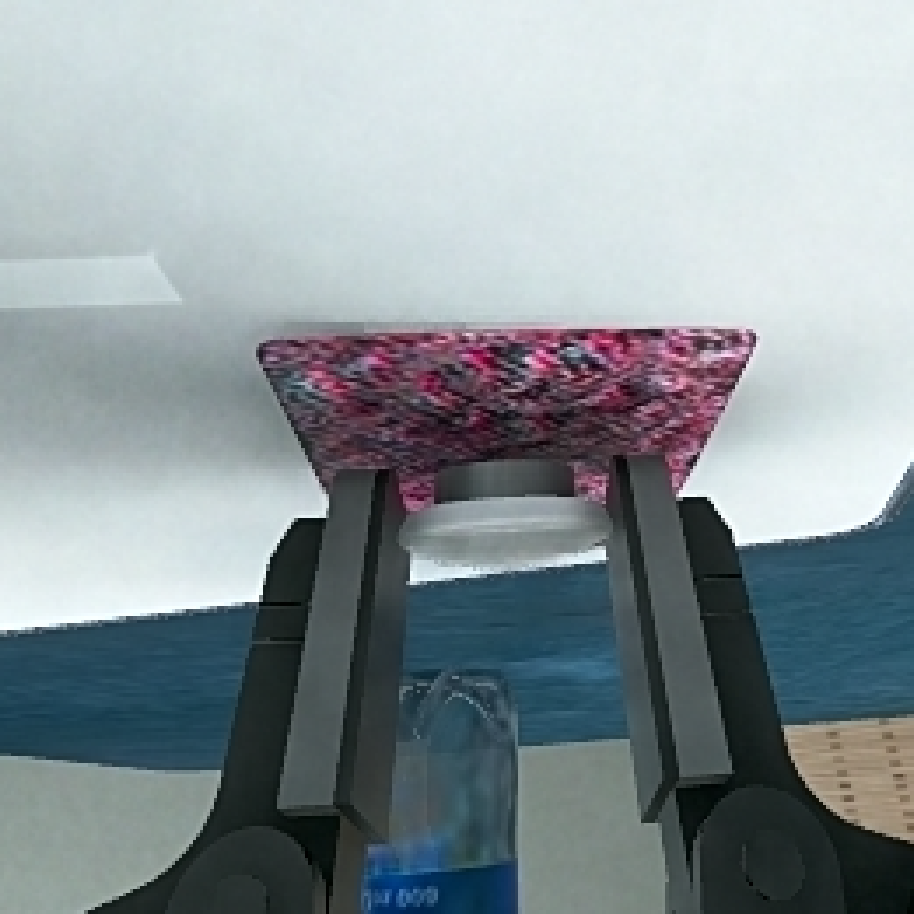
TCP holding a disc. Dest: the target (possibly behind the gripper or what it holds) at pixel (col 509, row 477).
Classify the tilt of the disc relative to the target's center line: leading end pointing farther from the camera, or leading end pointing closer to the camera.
closer
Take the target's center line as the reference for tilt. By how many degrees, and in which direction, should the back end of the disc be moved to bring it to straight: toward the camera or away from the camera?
12°, toward the camera
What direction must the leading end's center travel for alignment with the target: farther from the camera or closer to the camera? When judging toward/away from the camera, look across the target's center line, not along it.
farther
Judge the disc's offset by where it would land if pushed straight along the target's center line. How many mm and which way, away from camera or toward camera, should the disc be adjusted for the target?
12 mm away from the camera.
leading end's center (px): (504, 473)
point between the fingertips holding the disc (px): (506, 539)
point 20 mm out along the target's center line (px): (514, 613)
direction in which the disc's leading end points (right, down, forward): [-0.06, -0.93, 0.36]
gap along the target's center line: 4 mm
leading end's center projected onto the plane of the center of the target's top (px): (503, 445)
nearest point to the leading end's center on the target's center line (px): (510, 503)
